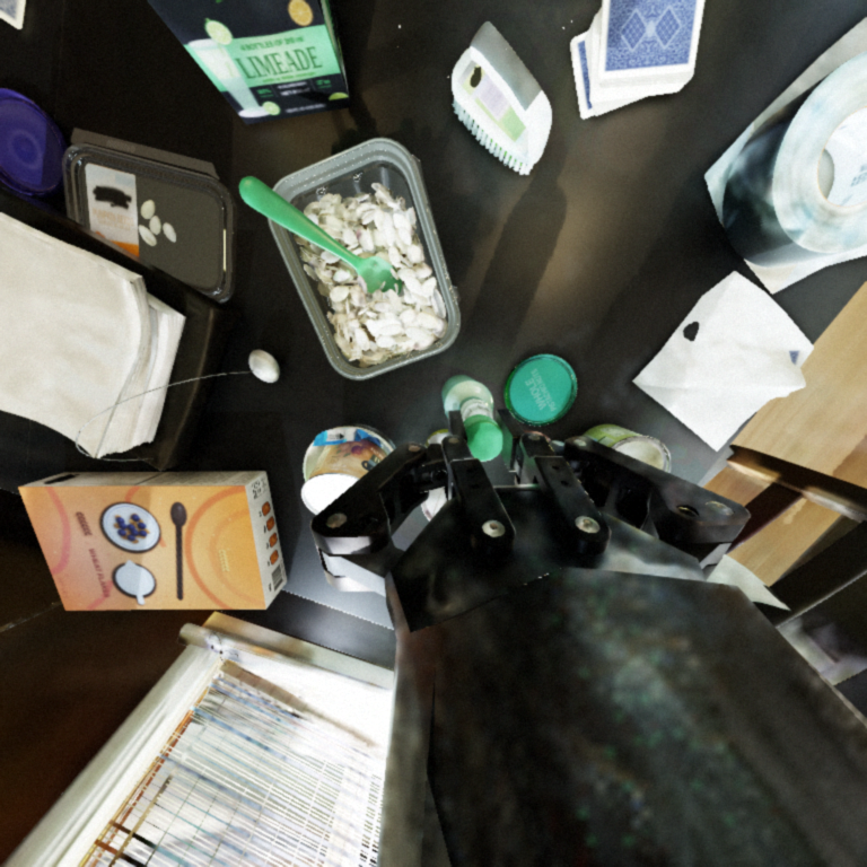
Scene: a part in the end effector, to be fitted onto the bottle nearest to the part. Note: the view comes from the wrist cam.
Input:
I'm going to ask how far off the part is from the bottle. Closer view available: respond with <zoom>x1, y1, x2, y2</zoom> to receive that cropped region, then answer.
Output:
<zoom>390, 370, 510, 490</zoom>
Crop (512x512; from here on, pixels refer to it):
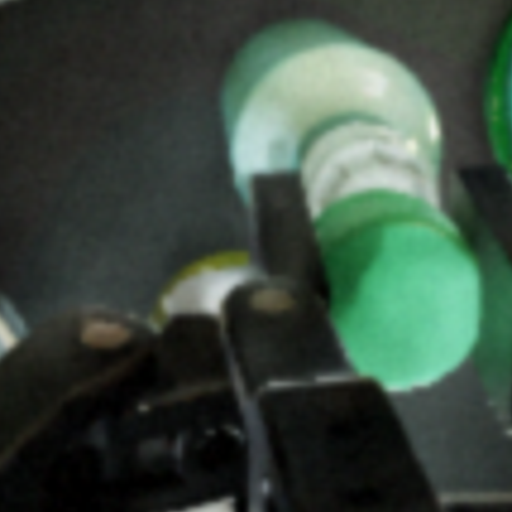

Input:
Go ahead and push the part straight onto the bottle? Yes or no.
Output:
No. Shift the part 6 mm to the right. Then guide it straight on.
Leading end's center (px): (375, 268)
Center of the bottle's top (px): (385, 221)
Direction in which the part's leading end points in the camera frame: [0.00, -0.25, 0.97]
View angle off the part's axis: 17°
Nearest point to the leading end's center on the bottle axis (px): (414, 263)
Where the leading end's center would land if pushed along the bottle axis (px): (351, 225)
